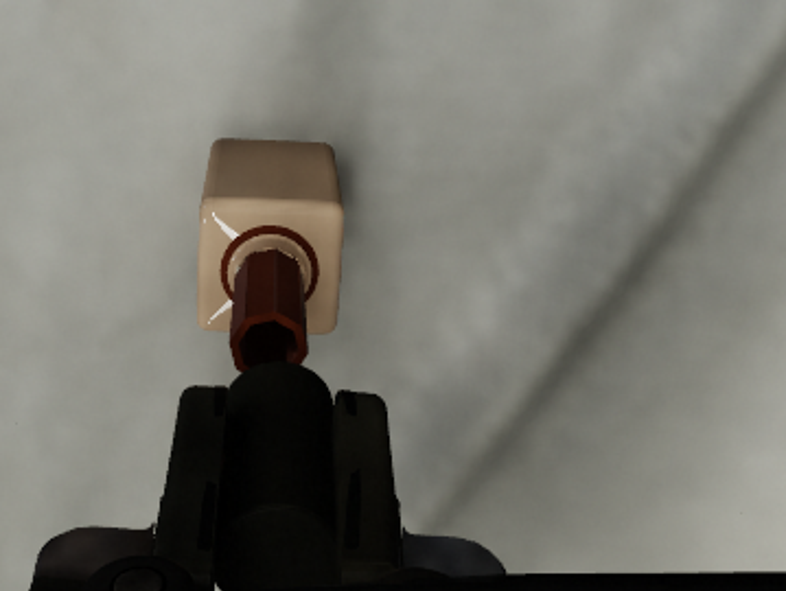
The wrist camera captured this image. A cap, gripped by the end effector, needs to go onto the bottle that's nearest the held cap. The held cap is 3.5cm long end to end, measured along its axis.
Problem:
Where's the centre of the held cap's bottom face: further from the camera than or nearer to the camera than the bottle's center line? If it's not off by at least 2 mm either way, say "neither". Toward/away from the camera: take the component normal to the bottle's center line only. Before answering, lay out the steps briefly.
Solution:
Leading end at (278, 408), bottle at (268, 348)
Gap along the axis ≈ 11.4 mm
Pushed straight on, it lands at (278, 374)
Its miss has a component of 26.2 px further from the camera
Scale that way ≈ 5.67 px/mm
Offset = 26.2 / 5.67 = 4.6 mm
So: further
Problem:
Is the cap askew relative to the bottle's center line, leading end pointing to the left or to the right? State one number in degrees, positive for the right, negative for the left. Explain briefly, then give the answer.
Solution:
Leading end at (278, 408)
30 mm back along its center line: (276, 537)
If it were straight, that would be at (278, 522)
The difference has a component of 2.2 px to the left
At about 7.8 px/mm, that's 2.2 / 7.8 = 0.3 mm
Its rear end leans asin(0.3 / 30) = 1° that way, so its leading end points to the right
So: +1
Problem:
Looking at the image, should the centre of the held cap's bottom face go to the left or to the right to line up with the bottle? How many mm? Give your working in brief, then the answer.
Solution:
Leading end at (278, 408), bottle at (268, 348)
Gap along the axis ≈ 11.4 mm
Pushed straight on, it lands at (278, 374)
Its miss has a component of 9.5 px to the right
Scale that way ≈ 6.24 px/mm
Offset = 9.5 / 6.24 = 1.5 mm
So: left, 1.5 mm
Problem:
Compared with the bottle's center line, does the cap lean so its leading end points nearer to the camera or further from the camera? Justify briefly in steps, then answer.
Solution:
If it were straight, the cap would be seen about 28° from end-on
It's seen about 33° from end-on
Its rear end leans 33 - 28 = 5° further from the camera, so its leading end points nearer to the camera
So: nearer
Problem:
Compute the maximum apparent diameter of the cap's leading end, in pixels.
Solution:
111 px
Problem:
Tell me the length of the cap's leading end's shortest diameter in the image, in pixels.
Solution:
95 px
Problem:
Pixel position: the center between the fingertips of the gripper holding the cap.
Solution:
(277, 457)
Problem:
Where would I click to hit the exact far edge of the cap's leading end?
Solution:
(278, 455)
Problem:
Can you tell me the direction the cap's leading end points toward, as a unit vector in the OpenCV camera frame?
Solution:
[-0.07, -0.35, 0.94]
